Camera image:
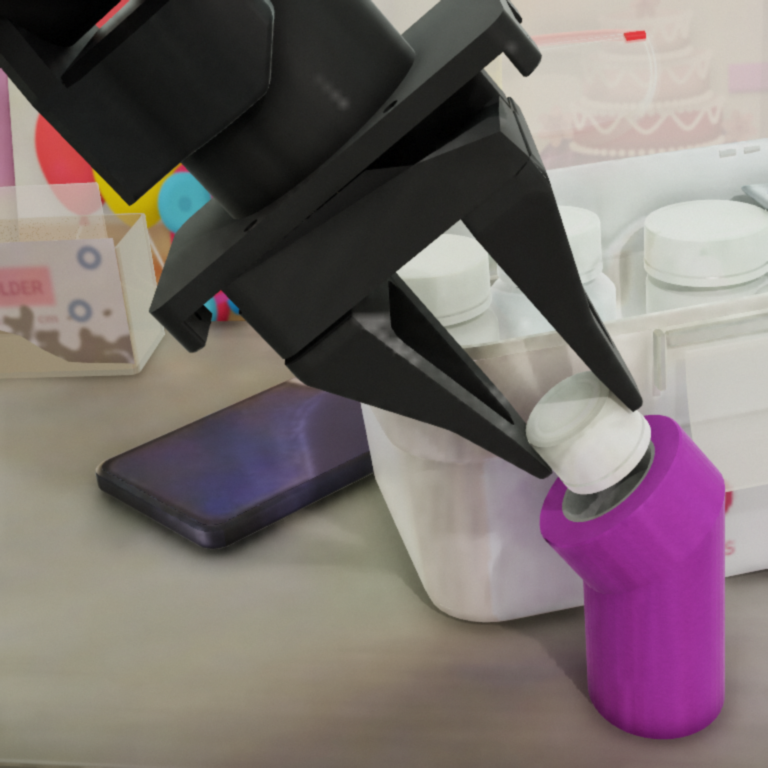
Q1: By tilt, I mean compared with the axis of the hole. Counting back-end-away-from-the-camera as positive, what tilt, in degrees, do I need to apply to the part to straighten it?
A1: 6 degrees
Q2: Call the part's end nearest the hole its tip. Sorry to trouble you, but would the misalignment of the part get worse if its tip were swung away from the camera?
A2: Yes
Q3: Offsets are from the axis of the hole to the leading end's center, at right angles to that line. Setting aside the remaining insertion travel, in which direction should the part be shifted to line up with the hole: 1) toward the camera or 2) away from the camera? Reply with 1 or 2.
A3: 2
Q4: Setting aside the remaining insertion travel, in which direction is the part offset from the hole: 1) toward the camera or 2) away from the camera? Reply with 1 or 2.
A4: 1
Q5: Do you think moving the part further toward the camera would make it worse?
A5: Yes
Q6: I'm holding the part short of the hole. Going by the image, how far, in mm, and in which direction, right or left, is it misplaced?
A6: 4 mm, right
